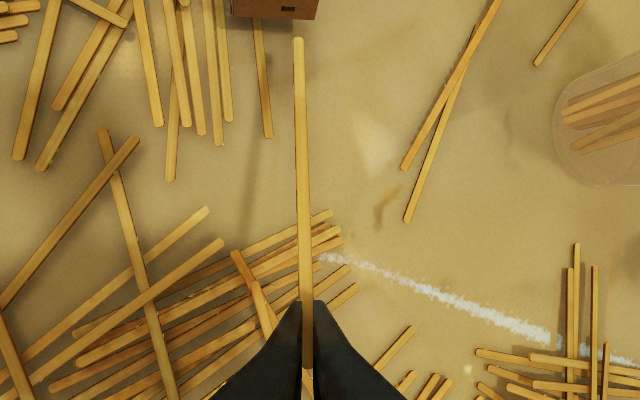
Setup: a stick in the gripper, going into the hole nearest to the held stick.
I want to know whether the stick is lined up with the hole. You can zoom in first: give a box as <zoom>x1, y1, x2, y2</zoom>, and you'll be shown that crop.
<zoom>220, 0, 340, 120</zoom>
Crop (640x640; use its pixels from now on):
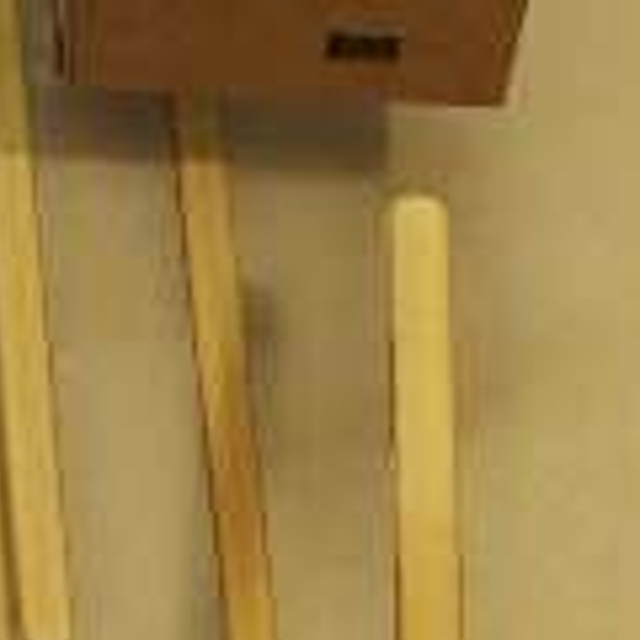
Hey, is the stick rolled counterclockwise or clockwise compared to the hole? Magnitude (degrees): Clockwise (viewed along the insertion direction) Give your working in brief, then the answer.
Across its leading end, its midline runs from (389, 198) to (444, 205)
Matched to the hole, that would run from (389, 198) to (444, 205)
So it's rolled about 0°
Answer: 0°
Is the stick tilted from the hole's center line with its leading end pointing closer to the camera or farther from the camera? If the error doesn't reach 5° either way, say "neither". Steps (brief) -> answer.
If it were straight, the stick would be seen about 47° from end-on
It's seen about 46° from end-on
Its back end leans 47 - 46 = 1° closer to the camera, so its leading end points farther from the camera
Answer: neither
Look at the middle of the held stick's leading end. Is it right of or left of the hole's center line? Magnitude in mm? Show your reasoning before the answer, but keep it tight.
Leading end at (417, 202), hole at (362, 48)
Gap along the axis ≈ 16.4 mm
Pushed straight in, it lands at (391, 50)
Its miss has a component of 27.6 px right
Scale that way ≈ 11.69 px/mm
Offset = 27.6 / 11.69 = 2.4 mm
Answer: 2.4 mm right
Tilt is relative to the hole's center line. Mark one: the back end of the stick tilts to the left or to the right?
left
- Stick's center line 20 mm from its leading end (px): (423, 402)
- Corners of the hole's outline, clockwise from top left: (327, 33), (400, 37), (396, 62), (324, 58)
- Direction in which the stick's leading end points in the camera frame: [-0.04, -0.95, 0.32]
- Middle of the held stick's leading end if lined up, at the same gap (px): (388, 200)
